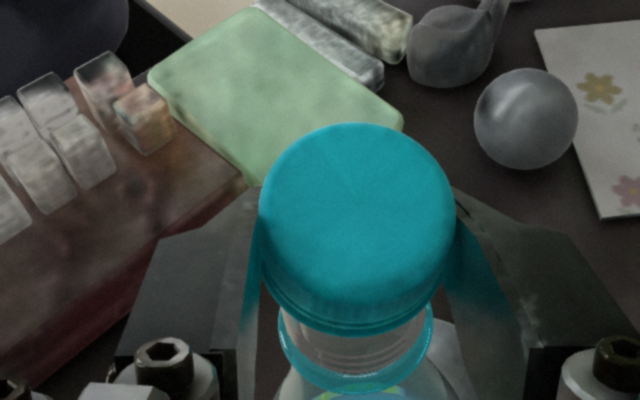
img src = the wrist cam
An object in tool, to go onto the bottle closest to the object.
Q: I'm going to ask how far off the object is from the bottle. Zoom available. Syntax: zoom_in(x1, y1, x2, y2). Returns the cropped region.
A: zoom_in(170, 70, 500, 400)
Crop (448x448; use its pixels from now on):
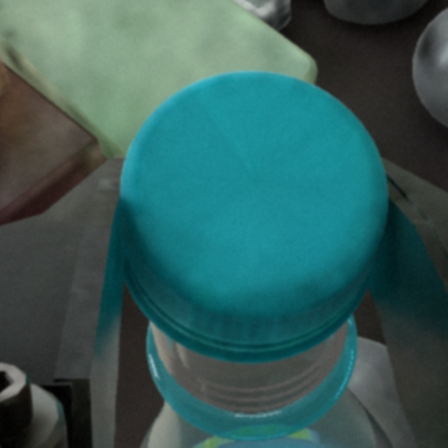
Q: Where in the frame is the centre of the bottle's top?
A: (246, 282)
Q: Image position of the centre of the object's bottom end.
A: (246, 237)
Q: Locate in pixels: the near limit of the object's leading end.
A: (254, 365)
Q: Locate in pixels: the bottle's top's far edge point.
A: (240, 204)
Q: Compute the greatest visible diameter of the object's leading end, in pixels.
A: 258
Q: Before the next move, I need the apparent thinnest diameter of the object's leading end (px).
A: 240
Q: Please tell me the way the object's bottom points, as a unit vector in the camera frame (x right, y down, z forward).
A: [-0.02, 0.40, 0.92]
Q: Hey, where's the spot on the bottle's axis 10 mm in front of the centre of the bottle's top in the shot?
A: (242, 239)
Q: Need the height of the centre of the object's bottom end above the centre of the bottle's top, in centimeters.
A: 0.61
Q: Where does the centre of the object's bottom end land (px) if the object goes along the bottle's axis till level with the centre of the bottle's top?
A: (248, 263)
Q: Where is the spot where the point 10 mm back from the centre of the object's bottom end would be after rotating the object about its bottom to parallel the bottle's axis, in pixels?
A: (242, 190)
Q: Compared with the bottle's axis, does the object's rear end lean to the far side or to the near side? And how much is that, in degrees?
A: 13° to the near side
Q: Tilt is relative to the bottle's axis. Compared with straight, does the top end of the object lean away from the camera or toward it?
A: toward
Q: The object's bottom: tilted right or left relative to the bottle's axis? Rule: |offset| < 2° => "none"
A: left
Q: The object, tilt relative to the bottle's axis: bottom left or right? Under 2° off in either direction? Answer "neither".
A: left
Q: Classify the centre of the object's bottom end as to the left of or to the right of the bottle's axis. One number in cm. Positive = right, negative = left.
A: 0.05
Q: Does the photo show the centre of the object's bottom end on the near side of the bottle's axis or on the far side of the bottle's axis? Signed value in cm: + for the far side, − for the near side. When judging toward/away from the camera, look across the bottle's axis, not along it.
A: 0.29
